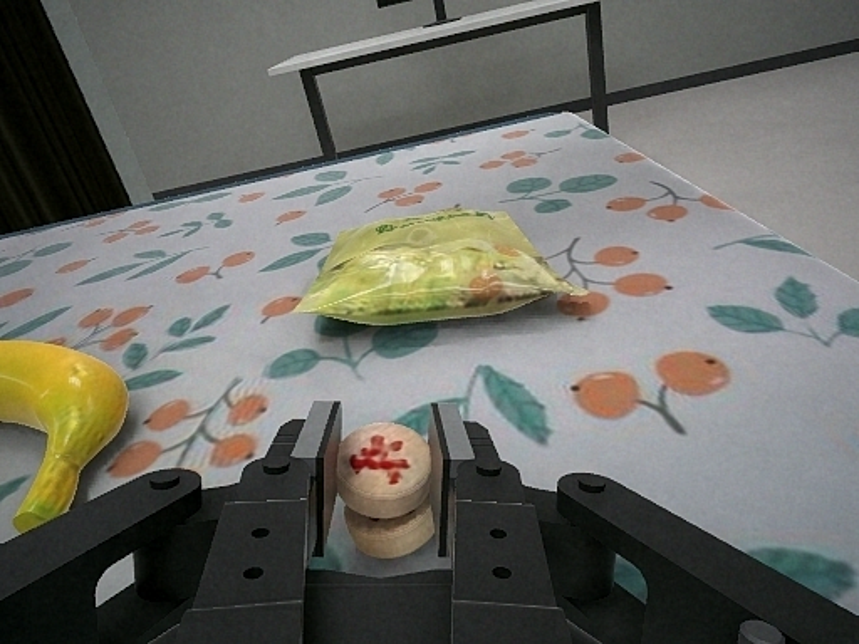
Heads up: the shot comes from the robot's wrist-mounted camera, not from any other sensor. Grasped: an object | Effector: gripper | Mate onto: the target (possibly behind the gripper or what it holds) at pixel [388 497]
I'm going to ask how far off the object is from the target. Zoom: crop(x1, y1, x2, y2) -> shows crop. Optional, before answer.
crop(300, 400, 490, 590)
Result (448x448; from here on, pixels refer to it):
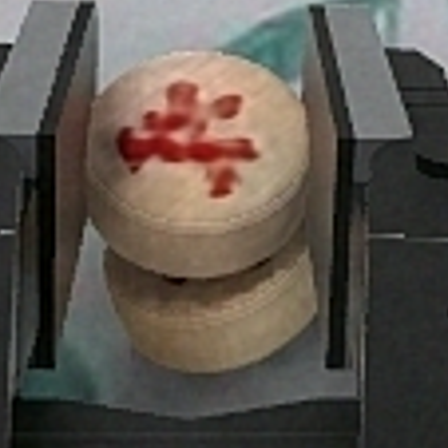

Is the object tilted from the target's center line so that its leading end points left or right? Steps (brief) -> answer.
Leading end at (197, 189)
10 mm back along its center line: (198, 126)
If it were straight, that would be at (175, 119)
The difference has a component of 20.2 px right
At about 9.58 px/mm, that's 20.2 / 9.58 = 2.1 mm
Its rear end leans asin(2.1 / 10) = 12° that way, so its leading end points left
=> Left

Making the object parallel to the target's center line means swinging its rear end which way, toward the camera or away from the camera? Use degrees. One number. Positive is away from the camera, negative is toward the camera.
+11

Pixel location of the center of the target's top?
(208, 229)

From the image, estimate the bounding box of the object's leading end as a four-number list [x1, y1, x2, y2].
[83, 105, 309, 284]

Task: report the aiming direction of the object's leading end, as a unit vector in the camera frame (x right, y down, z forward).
[-0.06, 0.81, 0.58]

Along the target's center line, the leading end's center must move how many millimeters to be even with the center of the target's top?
6.2 mm

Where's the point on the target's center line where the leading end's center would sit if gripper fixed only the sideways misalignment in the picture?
(195, 188)

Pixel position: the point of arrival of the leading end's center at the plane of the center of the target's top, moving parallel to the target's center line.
(210, 230)
